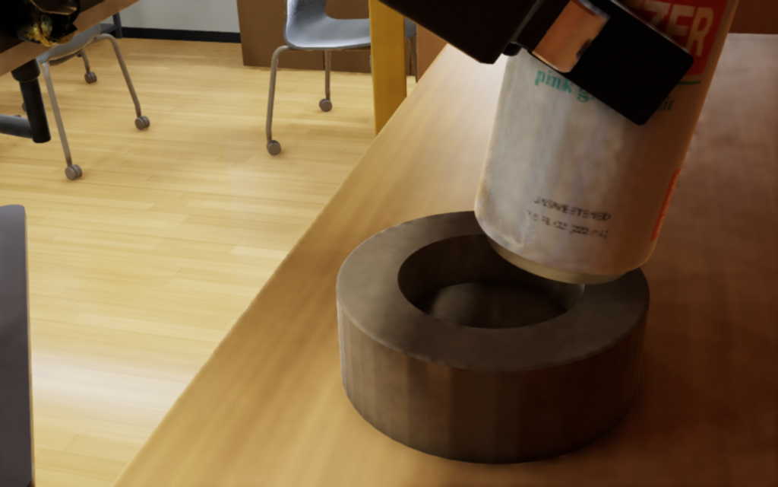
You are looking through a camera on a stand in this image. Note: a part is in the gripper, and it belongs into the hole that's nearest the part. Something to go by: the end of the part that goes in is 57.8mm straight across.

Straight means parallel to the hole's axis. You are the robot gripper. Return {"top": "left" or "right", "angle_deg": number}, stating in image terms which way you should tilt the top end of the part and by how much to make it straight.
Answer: {"top": "left", "angle_deg": 10}
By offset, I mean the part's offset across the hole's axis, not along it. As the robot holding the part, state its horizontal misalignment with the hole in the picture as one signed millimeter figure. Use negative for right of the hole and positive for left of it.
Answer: -20.8 mm
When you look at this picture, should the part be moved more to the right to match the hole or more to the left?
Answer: left
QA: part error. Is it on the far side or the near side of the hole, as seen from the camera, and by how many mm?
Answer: Far side, 3.9 mm
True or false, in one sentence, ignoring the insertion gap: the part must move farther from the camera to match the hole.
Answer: False, it must not move farther from the camera.
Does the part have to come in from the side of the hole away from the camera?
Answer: Yes
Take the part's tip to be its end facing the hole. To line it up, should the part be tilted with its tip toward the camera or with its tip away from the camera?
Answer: Tilt it 2° with its tip away from the camera.
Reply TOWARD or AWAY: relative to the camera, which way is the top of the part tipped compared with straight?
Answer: AWAY
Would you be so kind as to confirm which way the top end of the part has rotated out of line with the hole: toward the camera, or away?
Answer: Away
